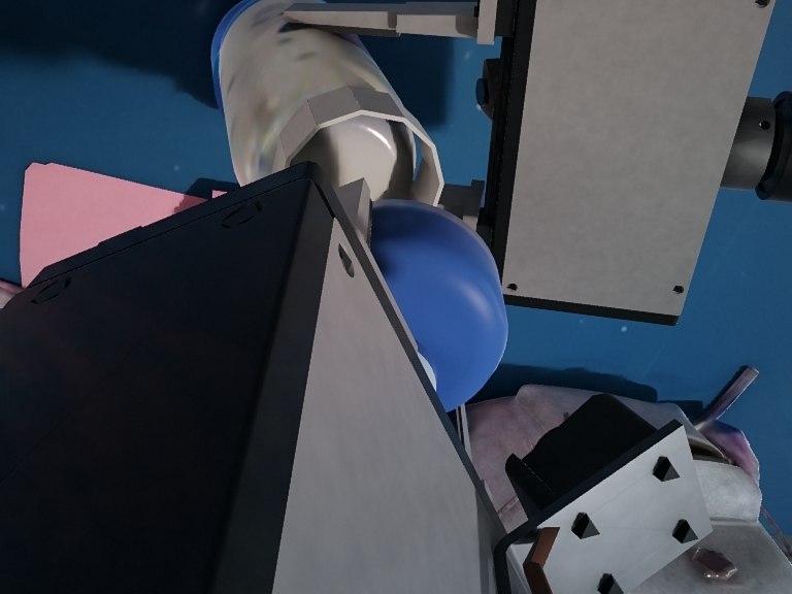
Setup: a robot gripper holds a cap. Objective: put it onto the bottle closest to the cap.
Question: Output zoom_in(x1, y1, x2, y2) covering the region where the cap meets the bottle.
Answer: zoom_in(190, 50, 570, 430)
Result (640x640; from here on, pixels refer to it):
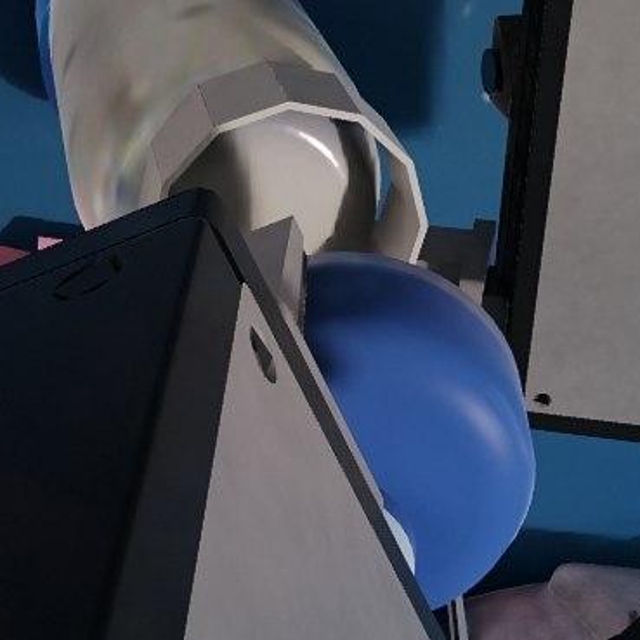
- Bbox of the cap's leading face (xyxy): [172, 252, 521, 539]
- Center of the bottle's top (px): (291, 239)
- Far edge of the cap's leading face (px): (397, 535)
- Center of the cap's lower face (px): (346, 407)
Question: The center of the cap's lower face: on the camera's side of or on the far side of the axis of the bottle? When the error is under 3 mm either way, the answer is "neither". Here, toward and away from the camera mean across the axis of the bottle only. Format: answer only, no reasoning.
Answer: Far side
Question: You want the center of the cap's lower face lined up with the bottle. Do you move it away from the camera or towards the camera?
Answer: Towards
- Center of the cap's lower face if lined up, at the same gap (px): (337, 344)
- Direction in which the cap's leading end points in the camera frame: [0.03, -0.57, 0.82]
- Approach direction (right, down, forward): [-0.23, -0.57, 0.79]
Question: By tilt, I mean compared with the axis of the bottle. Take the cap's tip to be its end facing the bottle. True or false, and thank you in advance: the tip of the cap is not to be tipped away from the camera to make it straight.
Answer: True
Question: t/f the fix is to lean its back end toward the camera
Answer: false
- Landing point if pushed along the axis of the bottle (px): (301, 297)
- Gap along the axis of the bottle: 38.8 mm
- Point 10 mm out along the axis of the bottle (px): (301, 263)
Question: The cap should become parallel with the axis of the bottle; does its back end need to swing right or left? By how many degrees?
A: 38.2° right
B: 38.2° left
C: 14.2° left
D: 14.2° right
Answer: D
